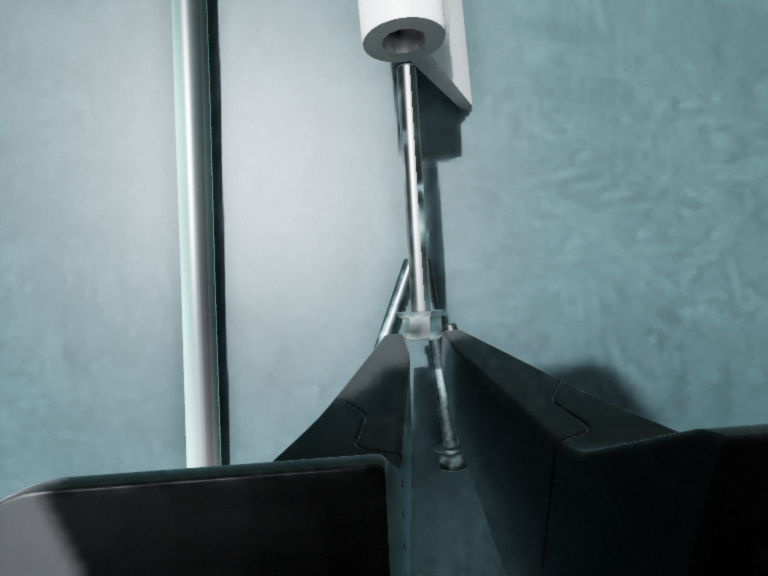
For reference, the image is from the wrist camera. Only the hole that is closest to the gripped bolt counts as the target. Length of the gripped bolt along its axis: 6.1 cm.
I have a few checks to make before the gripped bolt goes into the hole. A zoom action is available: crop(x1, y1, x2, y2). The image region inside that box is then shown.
crop(280, 0, 500, 220)
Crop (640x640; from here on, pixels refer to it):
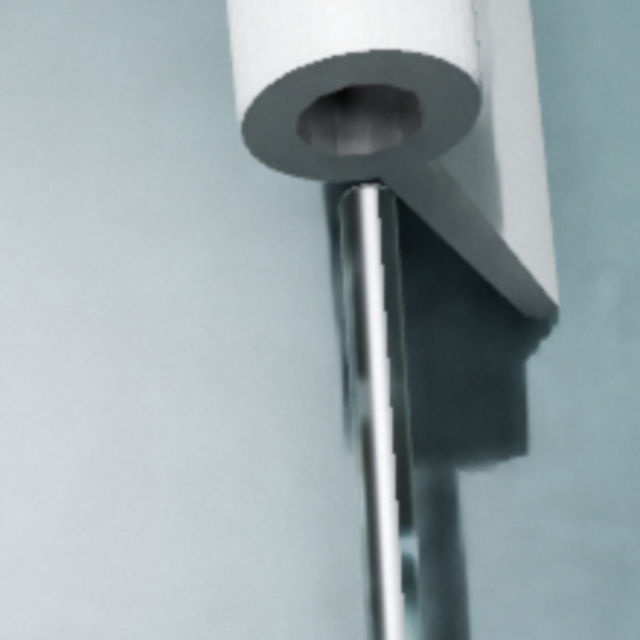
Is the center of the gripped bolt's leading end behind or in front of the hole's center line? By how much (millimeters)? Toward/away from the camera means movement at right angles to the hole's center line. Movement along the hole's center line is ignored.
behind, 3.2 mm
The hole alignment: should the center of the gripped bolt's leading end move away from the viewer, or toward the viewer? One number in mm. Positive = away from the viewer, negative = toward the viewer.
-3.2
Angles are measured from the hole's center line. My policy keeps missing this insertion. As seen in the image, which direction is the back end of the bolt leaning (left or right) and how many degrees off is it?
Left, 2 degrees
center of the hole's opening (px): (361, 121)
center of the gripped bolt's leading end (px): (366, 194)
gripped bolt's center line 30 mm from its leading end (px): (390, 584)
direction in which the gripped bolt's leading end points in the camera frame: [-0.06, -1.00, 0.03]
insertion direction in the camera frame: [-0.09, -1.00, 0.03]
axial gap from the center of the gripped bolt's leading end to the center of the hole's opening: 4.0 mm
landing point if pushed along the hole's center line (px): (361, 143)
